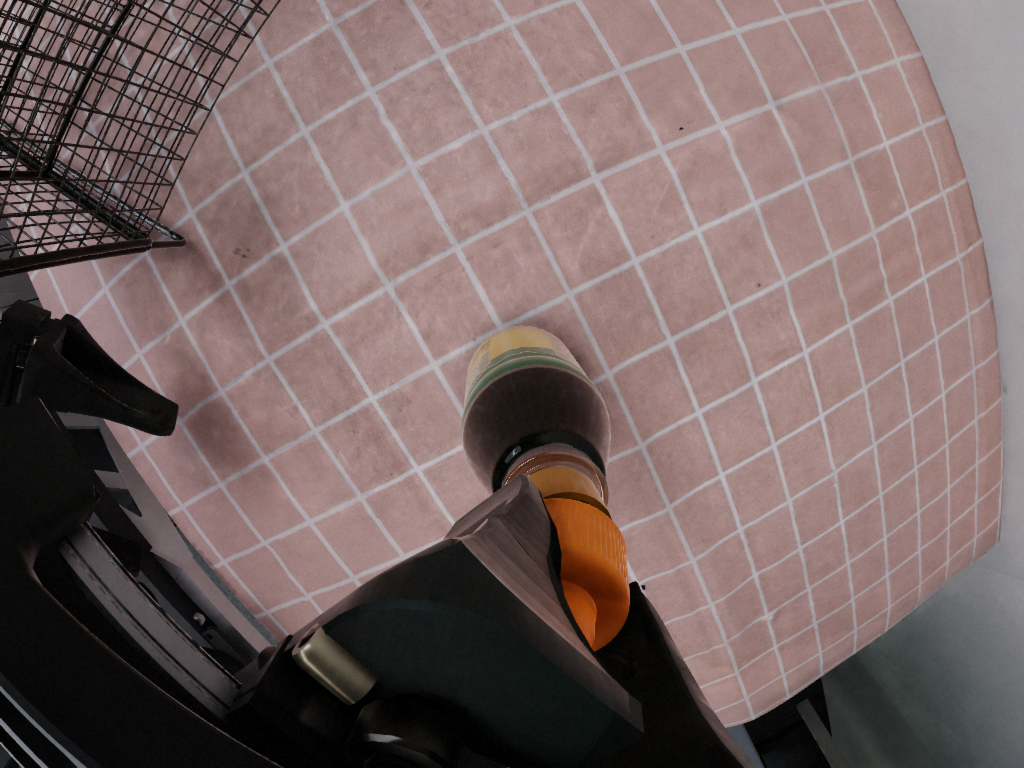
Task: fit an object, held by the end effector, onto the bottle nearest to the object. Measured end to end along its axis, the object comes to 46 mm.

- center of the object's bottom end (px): [558, 556]
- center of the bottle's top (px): [564, 535]
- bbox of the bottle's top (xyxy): [513, 492, 613, 575]
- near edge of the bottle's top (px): [553, 493]
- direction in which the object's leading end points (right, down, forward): [0.12, -0.26, 0.96]
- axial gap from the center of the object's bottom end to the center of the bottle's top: 12.3 mm
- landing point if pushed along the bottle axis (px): [551, 528]
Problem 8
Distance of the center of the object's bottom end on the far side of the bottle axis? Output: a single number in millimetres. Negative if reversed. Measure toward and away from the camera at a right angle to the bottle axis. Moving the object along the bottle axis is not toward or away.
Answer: -3.1
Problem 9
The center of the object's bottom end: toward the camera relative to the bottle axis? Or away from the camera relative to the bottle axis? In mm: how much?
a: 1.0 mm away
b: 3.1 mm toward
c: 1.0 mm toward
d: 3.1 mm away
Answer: b
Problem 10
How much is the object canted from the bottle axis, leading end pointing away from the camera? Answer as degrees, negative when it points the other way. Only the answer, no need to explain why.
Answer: 3
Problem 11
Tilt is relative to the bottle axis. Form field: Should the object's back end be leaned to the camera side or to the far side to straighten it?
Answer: The back end should be leaned 3° to the far side.
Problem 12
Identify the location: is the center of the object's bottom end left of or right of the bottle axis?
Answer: left
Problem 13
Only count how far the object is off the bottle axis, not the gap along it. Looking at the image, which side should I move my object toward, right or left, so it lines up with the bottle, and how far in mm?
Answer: Right, 2.6 mm
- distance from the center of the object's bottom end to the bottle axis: 4.0 mm
